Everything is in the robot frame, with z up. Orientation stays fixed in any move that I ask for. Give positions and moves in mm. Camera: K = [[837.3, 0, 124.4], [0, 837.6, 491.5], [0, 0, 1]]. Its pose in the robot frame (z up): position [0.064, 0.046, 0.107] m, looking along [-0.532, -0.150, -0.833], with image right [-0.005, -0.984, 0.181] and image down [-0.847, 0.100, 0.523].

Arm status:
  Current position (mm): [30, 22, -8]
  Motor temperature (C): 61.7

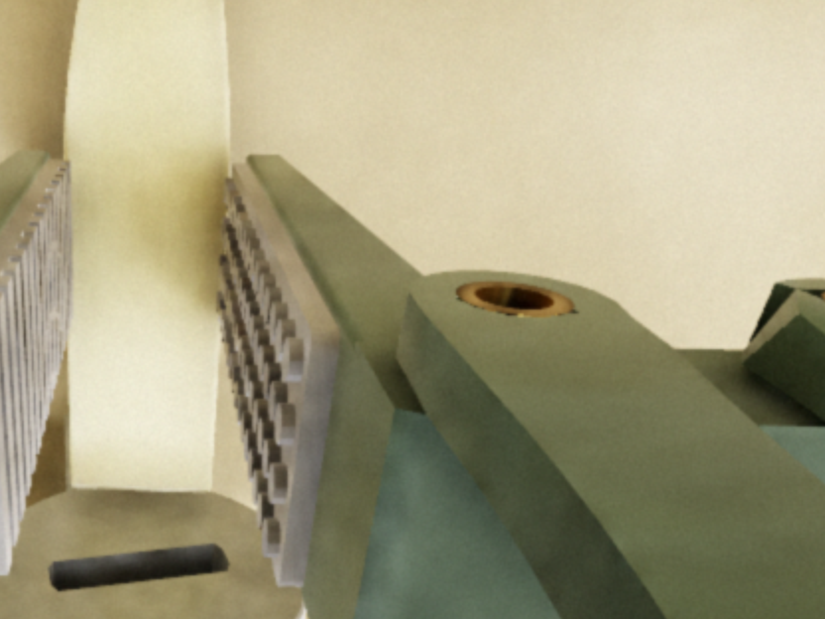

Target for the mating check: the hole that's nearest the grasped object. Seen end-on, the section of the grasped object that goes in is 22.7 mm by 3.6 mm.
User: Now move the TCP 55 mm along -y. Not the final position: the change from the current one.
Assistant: [0, -55, 0]

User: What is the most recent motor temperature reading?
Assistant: 61.7 C
